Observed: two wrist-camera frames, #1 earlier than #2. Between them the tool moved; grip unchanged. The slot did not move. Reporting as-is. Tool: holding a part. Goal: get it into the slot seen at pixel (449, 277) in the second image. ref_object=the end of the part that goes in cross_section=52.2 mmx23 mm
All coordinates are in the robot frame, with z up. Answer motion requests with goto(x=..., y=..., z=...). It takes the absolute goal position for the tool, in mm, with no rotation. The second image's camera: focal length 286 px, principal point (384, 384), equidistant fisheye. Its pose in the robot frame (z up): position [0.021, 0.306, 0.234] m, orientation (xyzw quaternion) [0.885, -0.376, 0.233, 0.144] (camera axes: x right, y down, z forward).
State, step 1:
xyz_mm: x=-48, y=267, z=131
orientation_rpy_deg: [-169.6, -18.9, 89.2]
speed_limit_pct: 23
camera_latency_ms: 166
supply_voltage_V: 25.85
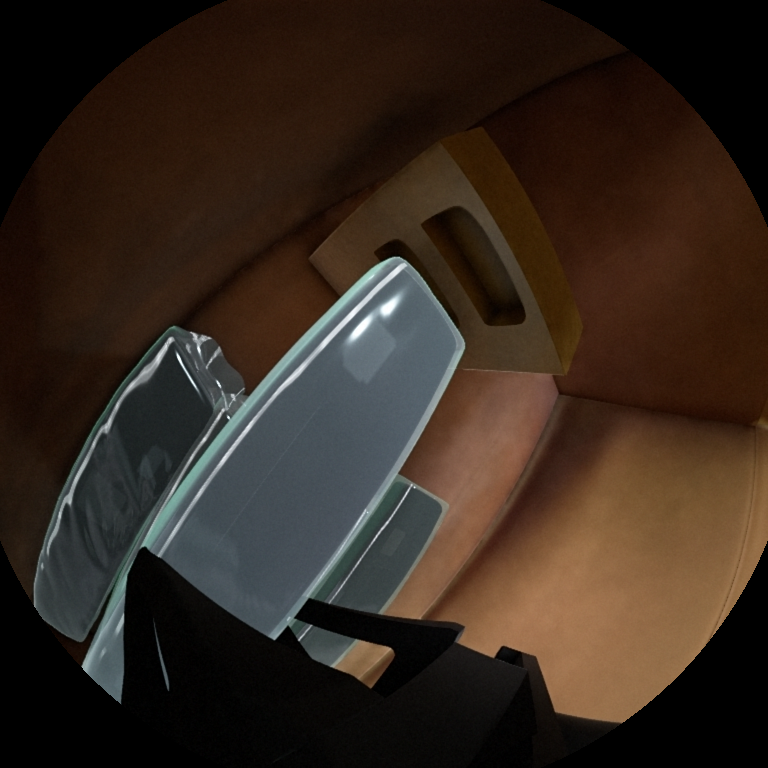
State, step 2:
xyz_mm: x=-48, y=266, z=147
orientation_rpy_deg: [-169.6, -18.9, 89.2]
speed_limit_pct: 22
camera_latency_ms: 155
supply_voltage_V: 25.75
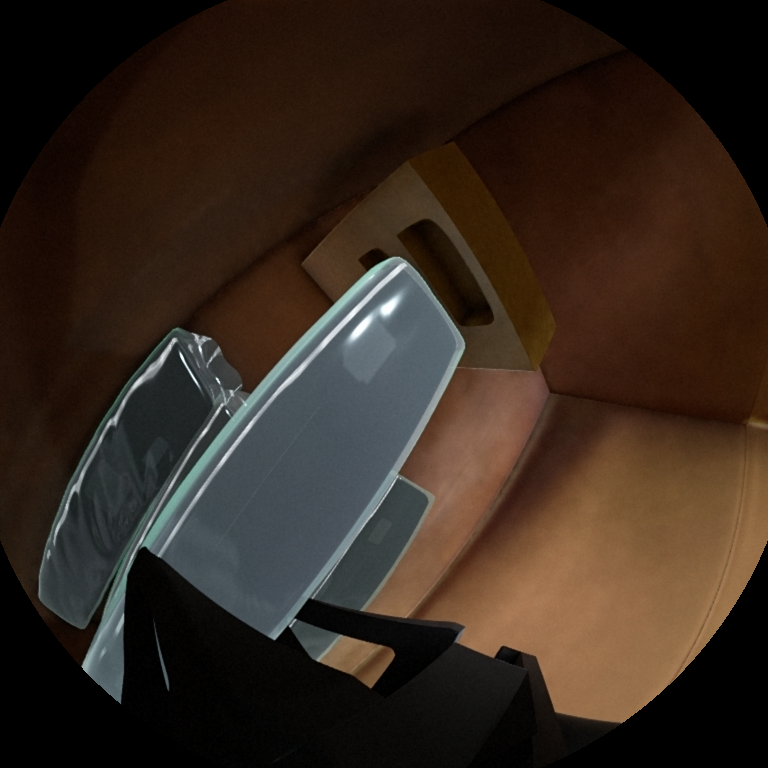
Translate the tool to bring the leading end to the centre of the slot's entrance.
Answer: goto(x=-34, y=271, z=157)

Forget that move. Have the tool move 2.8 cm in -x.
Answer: goto(x=-76, y=266, z=147)
